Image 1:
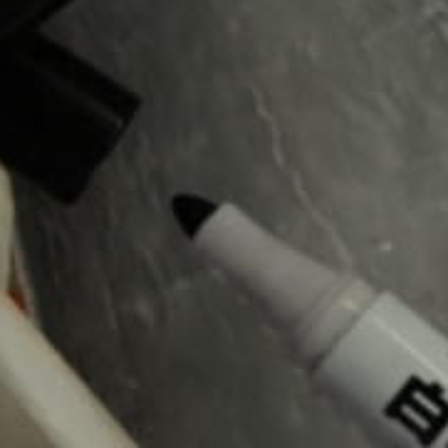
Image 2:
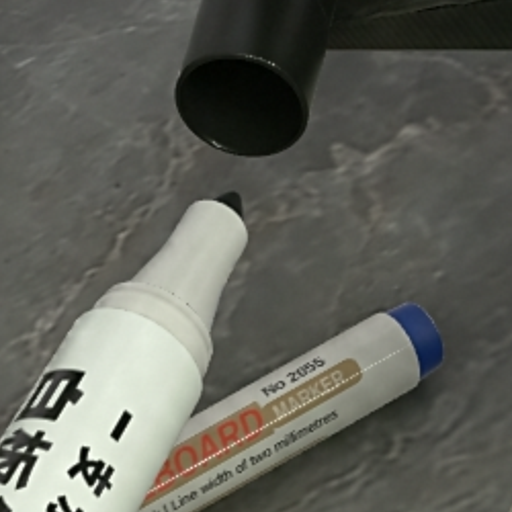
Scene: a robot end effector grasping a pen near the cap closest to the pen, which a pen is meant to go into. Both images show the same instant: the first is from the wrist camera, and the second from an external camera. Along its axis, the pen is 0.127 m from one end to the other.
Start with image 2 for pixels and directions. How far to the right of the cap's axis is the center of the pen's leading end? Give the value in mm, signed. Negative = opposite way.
+1.9
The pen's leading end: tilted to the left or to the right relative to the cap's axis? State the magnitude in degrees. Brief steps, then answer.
Leading end at (235, 195)
30 mm back along its center line: (108, 411)
If it were straight, that would be at (165, 455)
The difference has a component of 66.5 px to the left
At about 10.63 px/mm, that's 66.5 / 10.63 = 6.3 mm
Its back end leans asin(6.3 / 30) = 12° that way, so its leading end points to the right
Final answer: Right, 12 degrees
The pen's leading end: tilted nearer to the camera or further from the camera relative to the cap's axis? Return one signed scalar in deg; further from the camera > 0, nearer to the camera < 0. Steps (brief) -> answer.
If it were straight, the pen would be seen about 53° from end-on
It's seen about 46° from end-on
Its back end leans 53 - 46 = 7° nearer to the camera, so its leading end points further from the camera
Final answer: +7
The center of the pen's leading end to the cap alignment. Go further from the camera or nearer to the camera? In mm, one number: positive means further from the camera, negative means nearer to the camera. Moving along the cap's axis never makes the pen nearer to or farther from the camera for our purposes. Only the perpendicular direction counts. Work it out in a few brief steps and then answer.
Image 2: leading end at (235, 195), cap at (240, 108)
Image 1: leading end at (173, 197), cap at (106, 155)
Let g be the gap along the axis, d the offset away from image 2's camera, and s the offset to the right in image 2
s ≈ 1.9 mm
In image 2 it looks 7.8 mm out along the axis: 0.76 g + 0.65 d - 0.01 s = 7.8
In image 1 it looks 8.4 mm out along the axis: 1.0 g + 0.02 d + 0.01 s = 8.4
Solving: g = 8.3 mm, d = 2.3 mm
Final answer: -2.3
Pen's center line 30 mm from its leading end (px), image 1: (391, 377)
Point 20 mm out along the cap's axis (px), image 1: (265, 261)
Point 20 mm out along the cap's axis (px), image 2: (195, 274)
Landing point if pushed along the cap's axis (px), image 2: (253, 129)
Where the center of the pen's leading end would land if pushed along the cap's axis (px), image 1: (108, 153)
